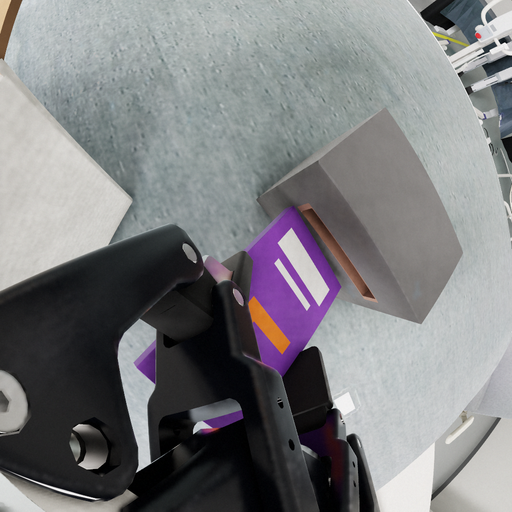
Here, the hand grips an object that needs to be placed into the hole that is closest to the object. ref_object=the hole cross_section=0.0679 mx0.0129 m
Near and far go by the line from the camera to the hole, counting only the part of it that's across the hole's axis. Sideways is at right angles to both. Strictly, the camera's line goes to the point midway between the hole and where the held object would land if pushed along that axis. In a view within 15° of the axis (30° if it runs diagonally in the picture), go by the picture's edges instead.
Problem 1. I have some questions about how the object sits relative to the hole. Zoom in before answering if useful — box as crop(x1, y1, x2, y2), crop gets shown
crop(200, 150, 420, 370)
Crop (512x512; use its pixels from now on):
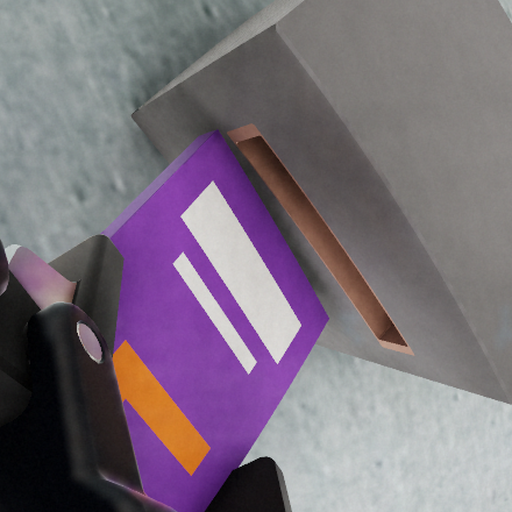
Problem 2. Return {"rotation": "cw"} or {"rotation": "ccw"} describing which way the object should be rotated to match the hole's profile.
{"rotation": "ccw"}
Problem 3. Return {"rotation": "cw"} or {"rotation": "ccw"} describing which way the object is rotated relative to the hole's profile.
{"rotation": "cw"}
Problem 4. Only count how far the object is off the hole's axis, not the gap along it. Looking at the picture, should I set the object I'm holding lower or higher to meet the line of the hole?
lower
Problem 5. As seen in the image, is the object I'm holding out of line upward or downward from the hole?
upward
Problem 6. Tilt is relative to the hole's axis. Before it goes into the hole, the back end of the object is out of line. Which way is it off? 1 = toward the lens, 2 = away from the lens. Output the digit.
1
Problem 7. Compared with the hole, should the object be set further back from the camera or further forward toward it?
Further forward
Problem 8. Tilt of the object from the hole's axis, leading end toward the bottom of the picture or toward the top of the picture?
up
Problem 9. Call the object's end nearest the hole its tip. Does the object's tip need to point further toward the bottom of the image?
Yes
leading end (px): (269, 232)
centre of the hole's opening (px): (328, 248)
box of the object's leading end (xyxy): [198, 128, 330, 319]
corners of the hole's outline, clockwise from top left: (235, 142), (260, 135), (408, 347), (378, 339)
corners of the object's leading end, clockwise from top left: (198, 135), (218, 128), (330, 318), (310, 319)
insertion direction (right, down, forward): [0.72, -0.67, 0.18]
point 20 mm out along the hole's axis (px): (275, 305)
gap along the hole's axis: 4.1 mm
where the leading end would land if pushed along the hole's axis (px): (280, 221)
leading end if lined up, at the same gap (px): (317, 260)
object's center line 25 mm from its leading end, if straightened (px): (202, 298)
